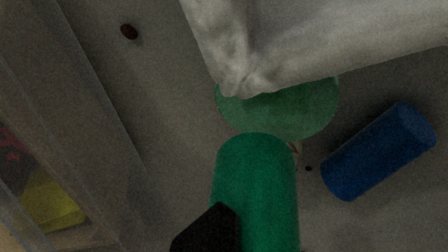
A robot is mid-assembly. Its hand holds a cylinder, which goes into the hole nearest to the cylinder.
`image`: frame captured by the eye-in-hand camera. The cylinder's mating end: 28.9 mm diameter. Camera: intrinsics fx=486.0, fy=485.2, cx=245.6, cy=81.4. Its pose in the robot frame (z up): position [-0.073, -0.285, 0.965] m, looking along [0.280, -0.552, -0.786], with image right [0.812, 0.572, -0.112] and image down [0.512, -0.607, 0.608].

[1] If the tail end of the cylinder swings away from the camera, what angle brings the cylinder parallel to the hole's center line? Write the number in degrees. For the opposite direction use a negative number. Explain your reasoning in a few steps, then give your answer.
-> If it were straight, the cylinder would be seen about 47° from end-on
It's seen about 40° from end-on
Its tail end leans 47 - 40 = 7° nearer to the camera, so its leading end points further from the camera
Final answer: 7
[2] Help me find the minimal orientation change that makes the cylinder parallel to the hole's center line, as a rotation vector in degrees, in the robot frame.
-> [8, 0, 0]
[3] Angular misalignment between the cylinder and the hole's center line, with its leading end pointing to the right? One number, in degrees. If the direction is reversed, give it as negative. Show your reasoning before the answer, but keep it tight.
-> Leading end at [255, 163]
30 mm back along its center line: [252, 226]
If it were straight, that would be at [245, 233]
The difference has a component of 6.4 px to the right
At about 3.22 px/mm, that's 6.4 / 3.22 = 2.0 mm
Its tail end leans asin(2.0 / 30) = 4° that way, so its leading end points to the left
Final answer: -4
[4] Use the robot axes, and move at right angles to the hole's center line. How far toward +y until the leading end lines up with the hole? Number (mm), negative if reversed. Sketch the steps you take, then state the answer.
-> Move to the right ≈ 5.0 mm, along [0.85, 0.53, 0.00]
Move further from the camera ≈ -2.5 mm, along [0.53, -0.85, 0.00]
y: 5.0 × 0.53 + -2.5 × -0.85 = 4.8 mm
Final answer: 4.8
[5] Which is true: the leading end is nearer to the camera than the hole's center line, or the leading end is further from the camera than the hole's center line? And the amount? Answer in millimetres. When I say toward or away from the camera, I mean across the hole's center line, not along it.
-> 2.5 mm further
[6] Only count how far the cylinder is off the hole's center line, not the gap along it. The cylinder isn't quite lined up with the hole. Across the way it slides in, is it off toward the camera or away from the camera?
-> away
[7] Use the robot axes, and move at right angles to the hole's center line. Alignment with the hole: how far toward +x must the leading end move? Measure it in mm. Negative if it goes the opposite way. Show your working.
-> Move to the right ≈ 5.0 mm, along [0.85, 0.53, 0.00]
Move further from the camera ≈ -2.5 mm, along [0.53, -0.85, 0.00]
x: 5.0 × 0.85 + -2.5 × 0.53 = 2.9 mm
Final answer: 2.9
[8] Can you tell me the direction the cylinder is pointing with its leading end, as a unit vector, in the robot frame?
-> [0.01, -0.14, -0.99]
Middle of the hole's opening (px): [275, 99]
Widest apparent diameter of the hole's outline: 72 px
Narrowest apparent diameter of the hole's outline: 55 px
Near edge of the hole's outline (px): [279, 70]
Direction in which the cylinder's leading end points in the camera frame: [0.04, -0.51, 0.86]
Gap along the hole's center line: 34.4 mm
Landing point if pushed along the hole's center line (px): [263, 102]
